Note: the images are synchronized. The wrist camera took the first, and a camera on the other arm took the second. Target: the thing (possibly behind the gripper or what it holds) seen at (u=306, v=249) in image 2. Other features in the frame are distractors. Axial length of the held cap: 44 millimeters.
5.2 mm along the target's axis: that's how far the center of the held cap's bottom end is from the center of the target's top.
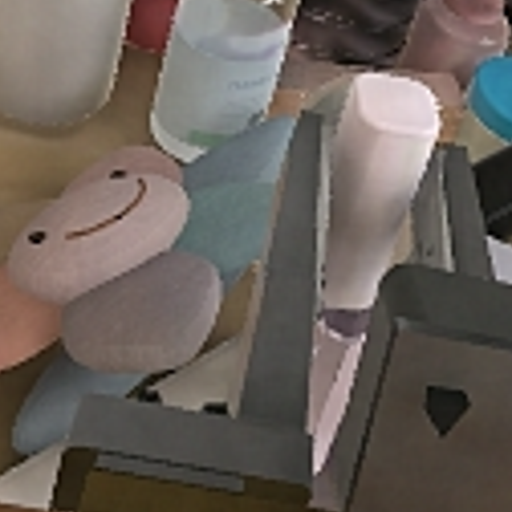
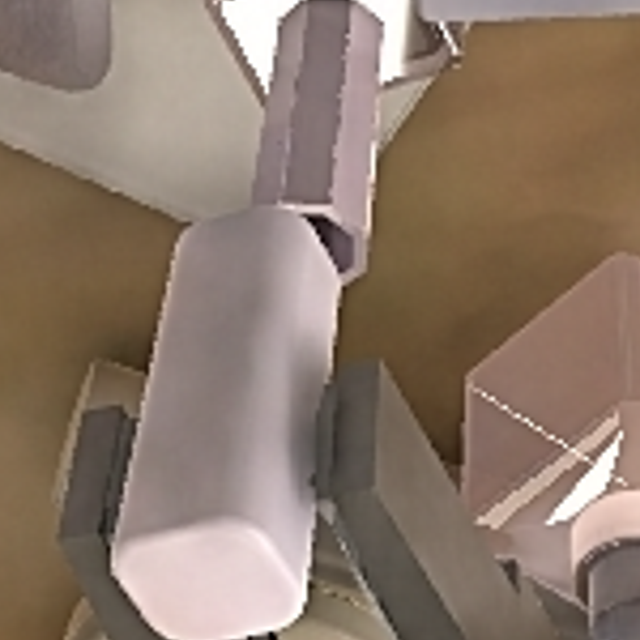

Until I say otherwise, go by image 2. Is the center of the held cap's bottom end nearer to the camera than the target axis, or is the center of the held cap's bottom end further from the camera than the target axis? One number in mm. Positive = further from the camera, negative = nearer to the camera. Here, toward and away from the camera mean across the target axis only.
-1.6
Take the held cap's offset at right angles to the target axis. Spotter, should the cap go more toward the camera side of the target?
No
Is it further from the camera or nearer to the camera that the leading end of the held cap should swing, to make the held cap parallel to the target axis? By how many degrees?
1° nearer
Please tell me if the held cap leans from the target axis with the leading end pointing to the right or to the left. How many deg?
0°
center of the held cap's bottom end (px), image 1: (334, 275)
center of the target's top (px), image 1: (346, 313)
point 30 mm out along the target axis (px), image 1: (389, 198)
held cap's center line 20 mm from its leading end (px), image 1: (361, 198)
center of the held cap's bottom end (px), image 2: (258, 264)
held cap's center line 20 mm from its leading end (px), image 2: (236, 399)
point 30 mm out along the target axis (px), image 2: (280, 455)
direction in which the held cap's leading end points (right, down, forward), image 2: [0.11, -0.54, 0.84]
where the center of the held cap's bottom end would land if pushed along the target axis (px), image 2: (263, 232)
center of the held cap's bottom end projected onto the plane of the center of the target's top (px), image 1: (327, 294)
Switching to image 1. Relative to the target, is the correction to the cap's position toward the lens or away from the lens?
Toward the lens
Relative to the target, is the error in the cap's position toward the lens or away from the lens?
Away from the lens
